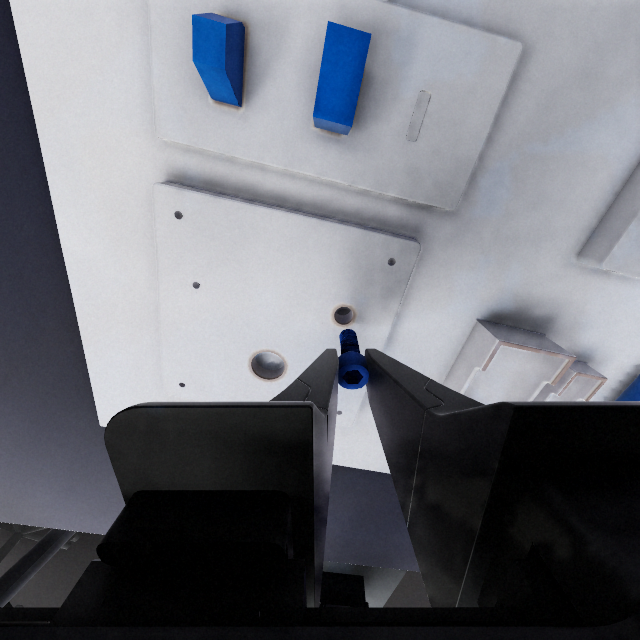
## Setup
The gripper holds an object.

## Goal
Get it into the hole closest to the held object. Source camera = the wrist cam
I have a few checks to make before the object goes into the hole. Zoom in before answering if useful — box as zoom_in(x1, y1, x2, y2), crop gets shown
zoom_in(300, 270, 410, 380)
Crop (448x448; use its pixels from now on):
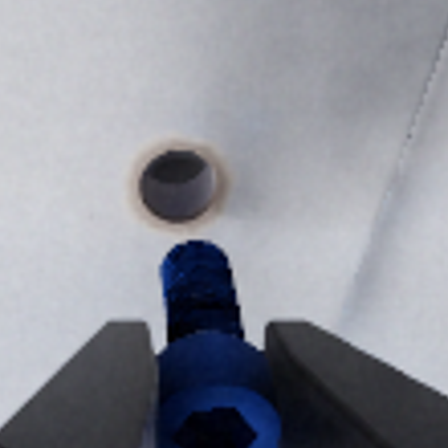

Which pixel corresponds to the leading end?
[194, 267]

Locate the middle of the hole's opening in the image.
[177, 187]

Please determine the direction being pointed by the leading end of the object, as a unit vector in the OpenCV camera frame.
[0.02, -0.50, 0.87]

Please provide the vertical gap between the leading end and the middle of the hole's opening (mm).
8.1 mm

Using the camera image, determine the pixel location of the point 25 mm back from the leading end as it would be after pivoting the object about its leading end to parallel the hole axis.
[212, 404]

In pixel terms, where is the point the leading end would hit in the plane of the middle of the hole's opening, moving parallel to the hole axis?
[190, 232]

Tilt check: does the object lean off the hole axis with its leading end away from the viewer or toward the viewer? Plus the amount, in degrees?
toward, 3 deg

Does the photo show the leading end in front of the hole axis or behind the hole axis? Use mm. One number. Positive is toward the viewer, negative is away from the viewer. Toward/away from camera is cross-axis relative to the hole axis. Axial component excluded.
-6.2

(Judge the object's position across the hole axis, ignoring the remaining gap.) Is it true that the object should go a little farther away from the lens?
No

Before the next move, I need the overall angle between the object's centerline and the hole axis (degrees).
3 deg
